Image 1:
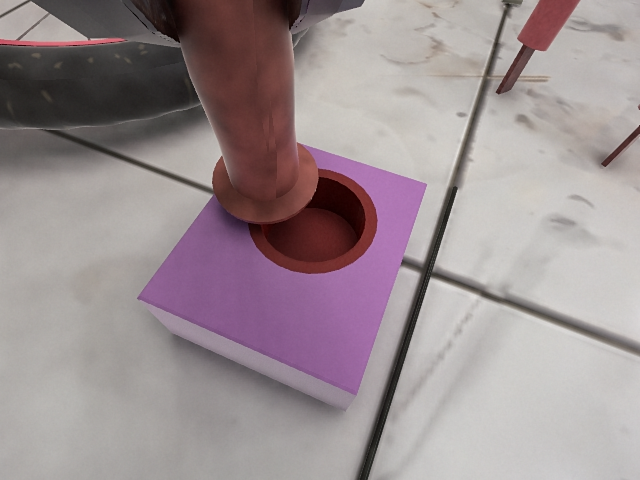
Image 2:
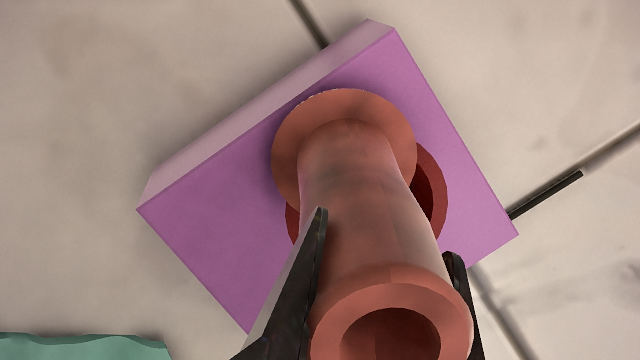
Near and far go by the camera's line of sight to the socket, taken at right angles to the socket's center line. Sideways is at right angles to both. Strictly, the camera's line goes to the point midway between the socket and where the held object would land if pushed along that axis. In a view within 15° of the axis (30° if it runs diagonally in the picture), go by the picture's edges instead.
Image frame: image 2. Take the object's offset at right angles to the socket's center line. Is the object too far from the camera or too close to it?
Too close to the camera, by 22.9 mm.

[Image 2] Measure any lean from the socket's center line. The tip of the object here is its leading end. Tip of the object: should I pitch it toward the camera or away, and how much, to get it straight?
Away, 2°

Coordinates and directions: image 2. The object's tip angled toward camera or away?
toward

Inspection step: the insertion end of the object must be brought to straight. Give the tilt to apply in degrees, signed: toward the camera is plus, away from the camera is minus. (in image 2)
-2°

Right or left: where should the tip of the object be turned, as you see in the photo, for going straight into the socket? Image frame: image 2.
left

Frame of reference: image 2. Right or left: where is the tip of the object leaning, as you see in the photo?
right
